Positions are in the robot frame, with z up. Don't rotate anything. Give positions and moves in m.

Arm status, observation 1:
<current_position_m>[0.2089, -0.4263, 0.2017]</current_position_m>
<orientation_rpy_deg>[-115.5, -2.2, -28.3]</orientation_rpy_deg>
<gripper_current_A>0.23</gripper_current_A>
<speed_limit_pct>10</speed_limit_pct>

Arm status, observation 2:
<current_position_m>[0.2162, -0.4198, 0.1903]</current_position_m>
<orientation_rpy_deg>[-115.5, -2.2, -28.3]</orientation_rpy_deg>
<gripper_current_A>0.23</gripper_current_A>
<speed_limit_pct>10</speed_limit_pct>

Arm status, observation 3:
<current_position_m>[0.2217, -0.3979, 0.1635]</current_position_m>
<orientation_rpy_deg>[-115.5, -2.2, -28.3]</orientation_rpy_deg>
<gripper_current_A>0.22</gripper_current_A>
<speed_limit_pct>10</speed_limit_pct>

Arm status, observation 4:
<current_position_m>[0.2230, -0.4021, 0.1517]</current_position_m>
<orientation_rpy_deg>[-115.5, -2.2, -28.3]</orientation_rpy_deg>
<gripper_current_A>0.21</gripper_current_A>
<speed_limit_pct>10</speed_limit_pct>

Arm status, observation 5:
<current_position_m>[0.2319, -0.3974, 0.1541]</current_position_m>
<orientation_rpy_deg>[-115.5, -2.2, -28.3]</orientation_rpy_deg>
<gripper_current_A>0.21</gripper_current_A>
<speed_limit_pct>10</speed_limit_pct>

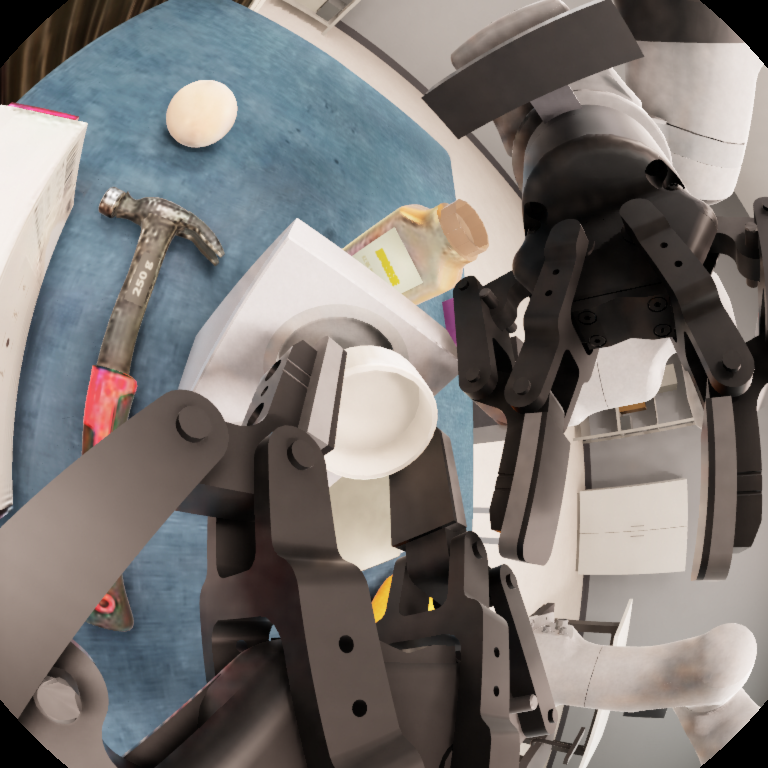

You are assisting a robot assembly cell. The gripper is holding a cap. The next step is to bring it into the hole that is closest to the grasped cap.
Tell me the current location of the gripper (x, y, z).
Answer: [0.2319, -0.3974, 0.1541]
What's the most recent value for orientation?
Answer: [-115.5, -2.2, -28.3]
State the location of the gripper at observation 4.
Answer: [0.2230, -0.4021, 0.1517]
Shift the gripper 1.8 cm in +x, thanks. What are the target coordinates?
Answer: [0.2499, -0.3974, 0.1541]
